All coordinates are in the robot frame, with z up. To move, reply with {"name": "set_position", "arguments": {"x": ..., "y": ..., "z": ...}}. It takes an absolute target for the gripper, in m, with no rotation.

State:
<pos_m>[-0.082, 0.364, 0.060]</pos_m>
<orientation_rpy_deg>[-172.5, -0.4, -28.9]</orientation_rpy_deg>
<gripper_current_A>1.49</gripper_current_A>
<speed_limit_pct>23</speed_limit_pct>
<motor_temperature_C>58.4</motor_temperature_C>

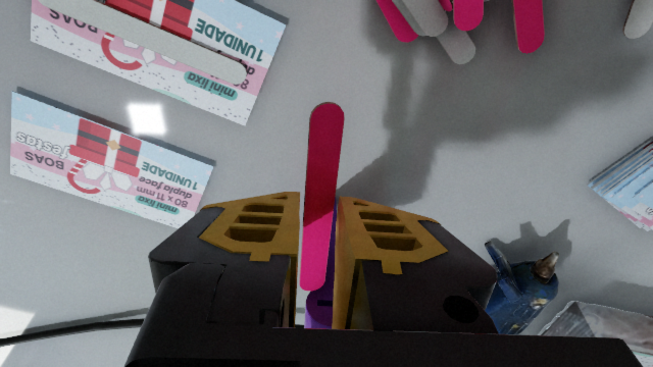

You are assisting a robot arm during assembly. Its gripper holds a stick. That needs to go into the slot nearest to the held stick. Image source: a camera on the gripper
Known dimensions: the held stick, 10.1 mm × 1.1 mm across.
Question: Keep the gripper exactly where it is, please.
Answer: {"name": "set_position", "arguments": {"x": -0.082, "y": 0.364, "z": 0.060}}
